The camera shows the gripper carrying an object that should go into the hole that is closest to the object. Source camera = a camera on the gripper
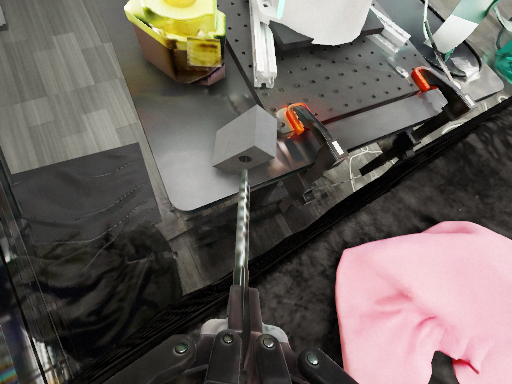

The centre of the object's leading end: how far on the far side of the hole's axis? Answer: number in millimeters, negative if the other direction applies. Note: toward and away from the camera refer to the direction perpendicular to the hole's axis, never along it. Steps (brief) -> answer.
Leading end at (244, 171), hole at (245, 159)
Gap along the axis ≈ 14.9 mm
Pushed straight in, it lands at (246, 157)
Its miss has a component of 1.7 px closer to the camera
Scale that way ≈ 0.48 px/mm
Offset = 1.7 / 0.48 = 3.5 mm
Answer: -3.5
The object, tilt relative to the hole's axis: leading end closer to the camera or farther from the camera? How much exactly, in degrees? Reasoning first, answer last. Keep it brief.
If it were straight, the object would be seen about 65° from end-on
It's seen about 50° from end-on
Its back end leans 65 - 50 = 15° closer to the camera, so its leading end points farther from the camera
Answer: farther, 15°
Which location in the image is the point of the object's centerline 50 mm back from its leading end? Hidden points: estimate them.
(243, 216)
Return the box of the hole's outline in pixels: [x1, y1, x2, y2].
[238, 155, 252, 162]
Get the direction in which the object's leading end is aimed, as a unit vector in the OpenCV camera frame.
[0.00, -0.82, 0.57]
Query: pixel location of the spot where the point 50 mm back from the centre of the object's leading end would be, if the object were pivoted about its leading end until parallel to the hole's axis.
(241, 221)
